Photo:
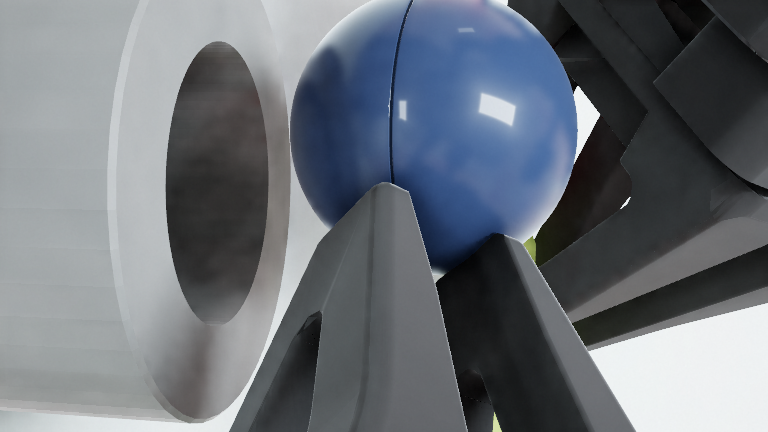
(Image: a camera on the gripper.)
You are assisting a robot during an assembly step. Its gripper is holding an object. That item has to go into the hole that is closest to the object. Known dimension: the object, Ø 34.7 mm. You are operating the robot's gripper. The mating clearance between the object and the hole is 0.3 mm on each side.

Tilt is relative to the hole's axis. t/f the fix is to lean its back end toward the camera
false

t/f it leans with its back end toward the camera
true

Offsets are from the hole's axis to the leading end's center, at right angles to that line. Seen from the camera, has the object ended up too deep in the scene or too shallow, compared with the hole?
Too deep

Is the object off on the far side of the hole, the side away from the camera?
Yes

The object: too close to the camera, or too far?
Too far

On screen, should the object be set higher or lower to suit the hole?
lower
